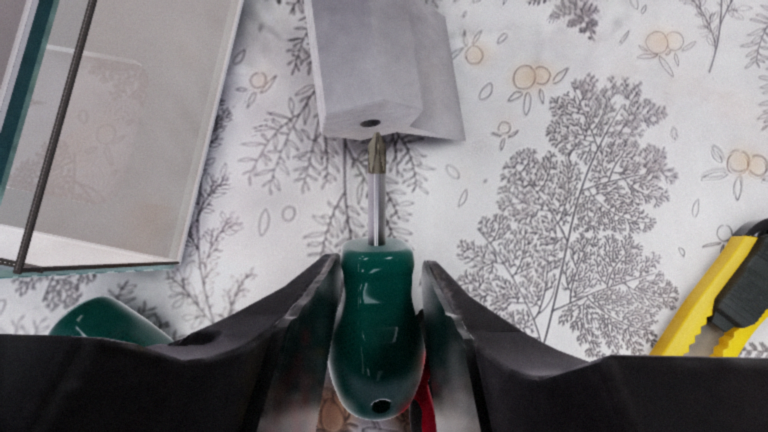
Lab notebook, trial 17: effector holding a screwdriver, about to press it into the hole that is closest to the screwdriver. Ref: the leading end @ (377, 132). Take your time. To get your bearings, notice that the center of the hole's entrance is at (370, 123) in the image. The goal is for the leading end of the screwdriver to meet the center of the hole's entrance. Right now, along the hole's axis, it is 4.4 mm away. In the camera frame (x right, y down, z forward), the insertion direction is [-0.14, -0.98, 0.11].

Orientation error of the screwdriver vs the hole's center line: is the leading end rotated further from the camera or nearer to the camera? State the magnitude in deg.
16° nearer
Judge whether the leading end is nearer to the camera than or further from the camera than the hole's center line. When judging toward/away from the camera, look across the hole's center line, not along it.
nearer
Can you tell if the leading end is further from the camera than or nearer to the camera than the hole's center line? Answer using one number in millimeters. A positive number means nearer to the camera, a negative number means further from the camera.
3
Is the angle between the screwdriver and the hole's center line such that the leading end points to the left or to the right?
right
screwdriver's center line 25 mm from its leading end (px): (376, 207)
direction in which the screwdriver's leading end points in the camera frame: [0.01, -0.98, -0.18]
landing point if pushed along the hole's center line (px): (375, 119)
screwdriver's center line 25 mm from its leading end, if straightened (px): (387, 207)
